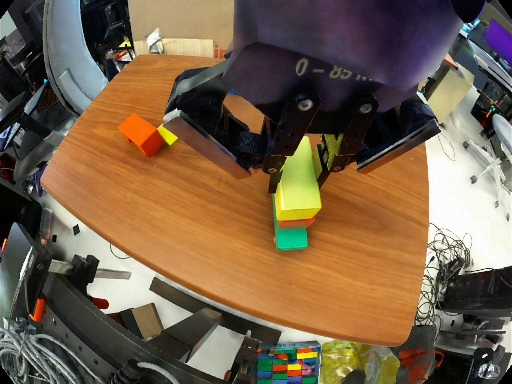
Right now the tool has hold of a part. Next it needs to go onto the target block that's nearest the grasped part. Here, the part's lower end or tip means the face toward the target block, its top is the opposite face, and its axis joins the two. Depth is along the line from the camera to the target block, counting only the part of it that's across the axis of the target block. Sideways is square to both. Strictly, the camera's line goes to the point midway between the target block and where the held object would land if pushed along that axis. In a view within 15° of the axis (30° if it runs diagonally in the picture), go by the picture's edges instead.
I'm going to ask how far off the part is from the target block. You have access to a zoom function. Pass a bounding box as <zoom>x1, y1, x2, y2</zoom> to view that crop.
<zoom>250, 100, 370, 220</zoom>
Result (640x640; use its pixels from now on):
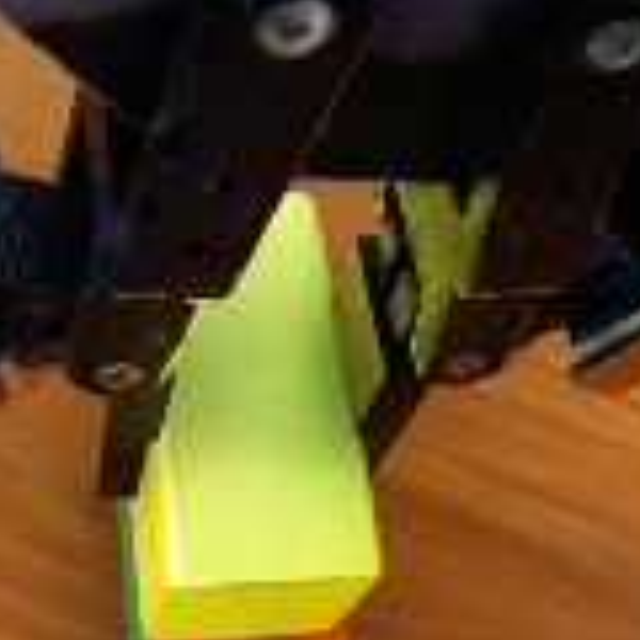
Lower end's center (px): [217, 455]
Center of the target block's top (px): [243, 461]
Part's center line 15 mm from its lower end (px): [232, 413]
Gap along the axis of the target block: 1.6 mm
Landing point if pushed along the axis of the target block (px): [215, 460]
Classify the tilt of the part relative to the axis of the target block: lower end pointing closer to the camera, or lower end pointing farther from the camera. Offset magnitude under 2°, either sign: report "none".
none
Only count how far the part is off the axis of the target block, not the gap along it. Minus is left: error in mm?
-4.2 mm
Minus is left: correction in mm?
4.2 mm
